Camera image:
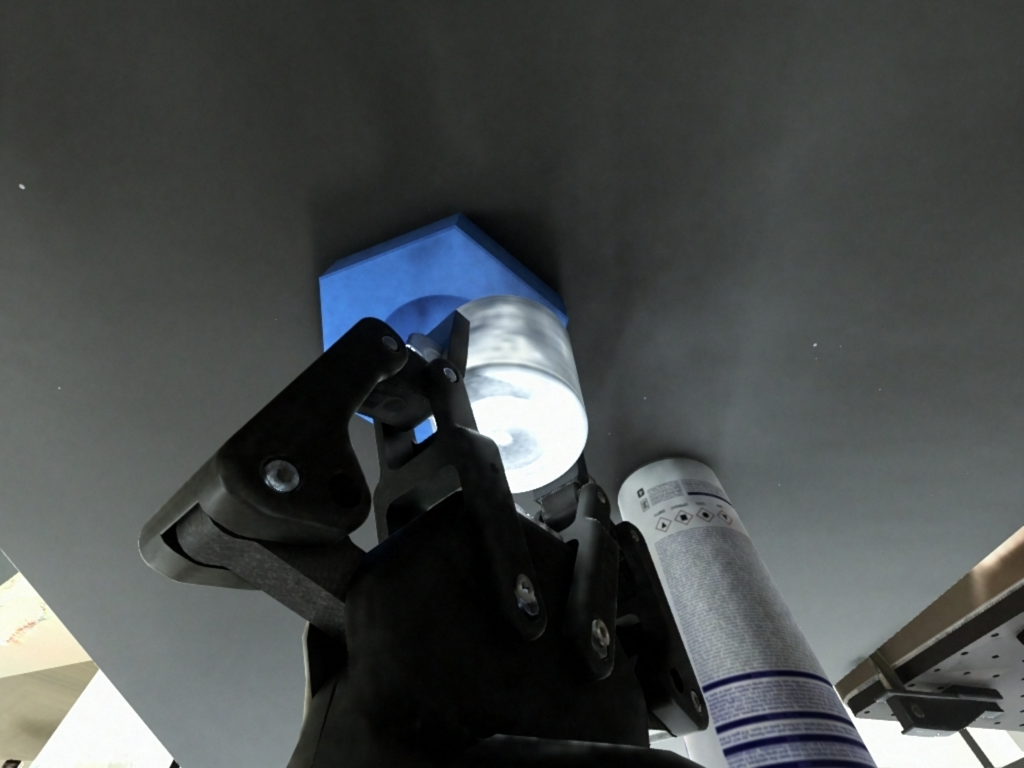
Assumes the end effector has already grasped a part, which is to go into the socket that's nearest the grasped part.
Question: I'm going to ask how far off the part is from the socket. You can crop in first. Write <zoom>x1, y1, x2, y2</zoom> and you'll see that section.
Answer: <zoom>300, 170, 750, 620</zoom>
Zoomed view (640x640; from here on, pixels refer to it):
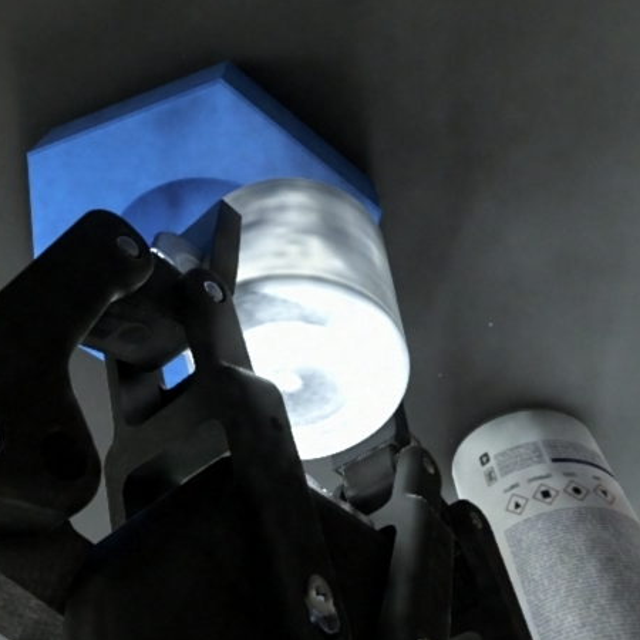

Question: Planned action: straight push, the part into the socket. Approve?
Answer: Not yet. Swing the part's tail end 3° closer to the camera, pivoting on its leading end. Shift the part 23.8 mm left and 6.9 mm farther from the camera. Then guide it straight in.

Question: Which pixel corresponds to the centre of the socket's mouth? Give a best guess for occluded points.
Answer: [200, 271]

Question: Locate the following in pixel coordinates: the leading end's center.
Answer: [280, 267]

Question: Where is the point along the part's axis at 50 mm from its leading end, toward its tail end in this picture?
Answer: [278, 382]

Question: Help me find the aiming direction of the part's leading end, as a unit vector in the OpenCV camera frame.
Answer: [-0.01, -0.59, 0.80]

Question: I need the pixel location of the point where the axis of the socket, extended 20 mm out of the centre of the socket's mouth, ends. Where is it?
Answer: [191, 307]

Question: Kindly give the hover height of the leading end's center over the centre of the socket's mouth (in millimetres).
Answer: 2.4 mm

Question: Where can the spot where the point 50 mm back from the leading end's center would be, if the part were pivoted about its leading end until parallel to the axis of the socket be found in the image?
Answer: [276, 373]

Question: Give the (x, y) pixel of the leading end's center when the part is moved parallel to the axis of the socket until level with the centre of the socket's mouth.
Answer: [280, 263]

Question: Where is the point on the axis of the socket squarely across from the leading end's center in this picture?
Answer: [199, 275]
